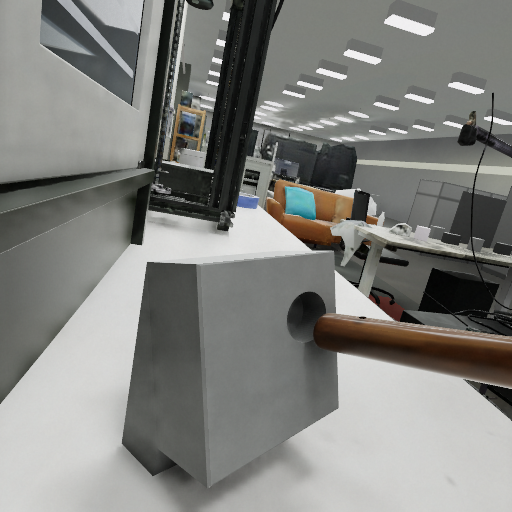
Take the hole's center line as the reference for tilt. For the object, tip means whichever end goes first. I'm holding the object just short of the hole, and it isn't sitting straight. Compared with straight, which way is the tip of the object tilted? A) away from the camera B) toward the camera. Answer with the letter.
B

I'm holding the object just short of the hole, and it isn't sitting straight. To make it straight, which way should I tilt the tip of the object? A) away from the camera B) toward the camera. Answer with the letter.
A

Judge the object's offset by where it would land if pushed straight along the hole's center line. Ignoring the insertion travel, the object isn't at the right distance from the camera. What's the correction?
Bring it closer to the camera.

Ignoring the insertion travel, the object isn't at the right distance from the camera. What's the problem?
It's too far from the camera.

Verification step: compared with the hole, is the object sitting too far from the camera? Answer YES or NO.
YES

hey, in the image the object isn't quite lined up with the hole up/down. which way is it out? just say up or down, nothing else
down

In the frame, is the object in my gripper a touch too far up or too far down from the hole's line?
down

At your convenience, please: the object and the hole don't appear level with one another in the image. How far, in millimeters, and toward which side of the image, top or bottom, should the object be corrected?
Toward the top, 3.6 mm
